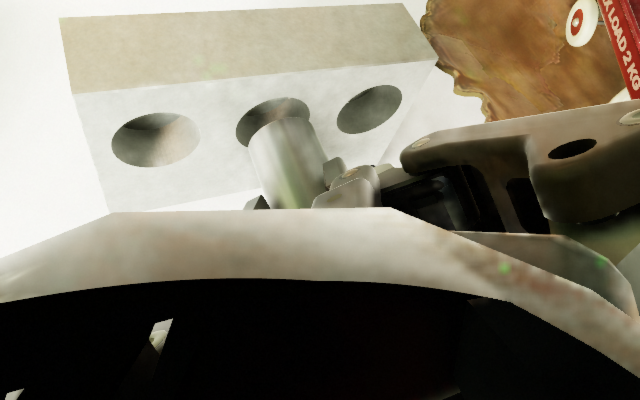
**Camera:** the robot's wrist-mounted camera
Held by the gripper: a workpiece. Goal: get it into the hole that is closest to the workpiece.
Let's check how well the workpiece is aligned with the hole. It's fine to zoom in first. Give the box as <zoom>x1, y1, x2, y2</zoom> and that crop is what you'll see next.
<zoom>210, 40, 380, 210</zoom>
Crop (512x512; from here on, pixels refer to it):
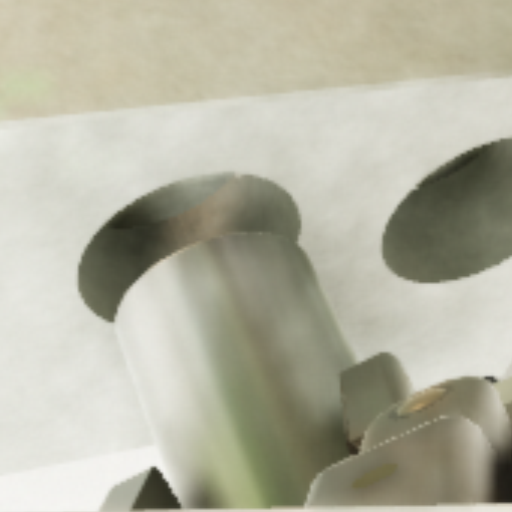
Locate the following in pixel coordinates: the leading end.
[213, 296]
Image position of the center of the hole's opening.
[191, 255]
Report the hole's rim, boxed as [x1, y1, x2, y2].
[76, 172, 300, 329]
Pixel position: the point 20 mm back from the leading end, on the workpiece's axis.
[266, 425]
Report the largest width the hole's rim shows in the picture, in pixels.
235 px
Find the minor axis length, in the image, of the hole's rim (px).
139 px
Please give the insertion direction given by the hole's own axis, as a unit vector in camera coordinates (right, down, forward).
[-0.36, -0.83, 0.42]
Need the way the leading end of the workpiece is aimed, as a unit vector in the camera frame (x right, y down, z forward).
[-0.36, -0.85, 0.39]
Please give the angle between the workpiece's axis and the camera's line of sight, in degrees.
58 deg
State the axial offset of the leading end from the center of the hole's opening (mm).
2 mm
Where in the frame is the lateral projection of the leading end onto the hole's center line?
[195, 266]
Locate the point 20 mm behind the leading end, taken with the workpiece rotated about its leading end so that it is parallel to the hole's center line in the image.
[266, 422]
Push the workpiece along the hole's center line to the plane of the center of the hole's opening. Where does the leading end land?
[209, 285]
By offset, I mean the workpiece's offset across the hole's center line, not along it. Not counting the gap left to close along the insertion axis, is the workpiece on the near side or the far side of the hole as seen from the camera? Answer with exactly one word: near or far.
far
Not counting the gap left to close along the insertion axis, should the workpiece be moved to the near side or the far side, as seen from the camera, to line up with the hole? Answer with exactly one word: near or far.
near
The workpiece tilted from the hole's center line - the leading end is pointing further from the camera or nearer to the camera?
Nearer
